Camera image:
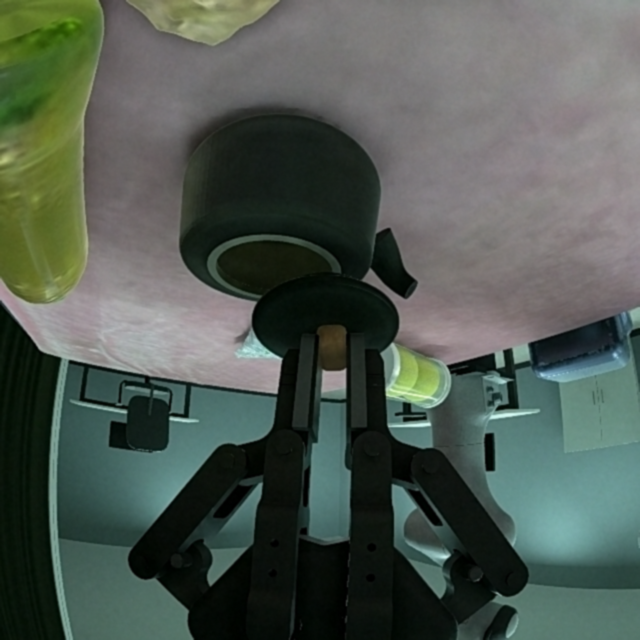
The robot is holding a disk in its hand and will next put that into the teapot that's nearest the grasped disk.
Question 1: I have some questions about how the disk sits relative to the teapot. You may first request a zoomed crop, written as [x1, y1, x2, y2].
[120, 100, 460, 440]
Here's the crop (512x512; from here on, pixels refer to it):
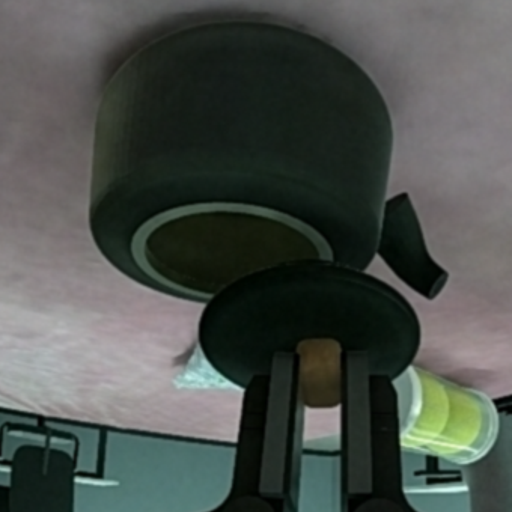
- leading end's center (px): (309, 310)
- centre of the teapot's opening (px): (231, 261)
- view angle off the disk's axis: 50°
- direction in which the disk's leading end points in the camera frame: [0.02, -0.80, 0.61]
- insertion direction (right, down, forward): [0.02, -0.94, 0.35]
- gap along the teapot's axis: 13 mm
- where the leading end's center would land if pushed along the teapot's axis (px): (310, 271)

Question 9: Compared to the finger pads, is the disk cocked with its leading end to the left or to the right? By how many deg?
left, 1°

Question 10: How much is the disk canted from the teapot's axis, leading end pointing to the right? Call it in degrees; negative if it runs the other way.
2

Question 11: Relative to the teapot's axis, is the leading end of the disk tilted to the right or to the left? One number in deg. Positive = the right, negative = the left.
2

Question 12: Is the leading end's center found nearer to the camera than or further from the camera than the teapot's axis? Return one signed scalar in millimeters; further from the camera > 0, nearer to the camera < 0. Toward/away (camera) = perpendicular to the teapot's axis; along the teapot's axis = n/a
4

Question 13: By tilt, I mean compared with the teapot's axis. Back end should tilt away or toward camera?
away

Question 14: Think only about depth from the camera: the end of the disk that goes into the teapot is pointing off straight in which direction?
Away from the camera
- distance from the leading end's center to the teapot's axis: 23 mm
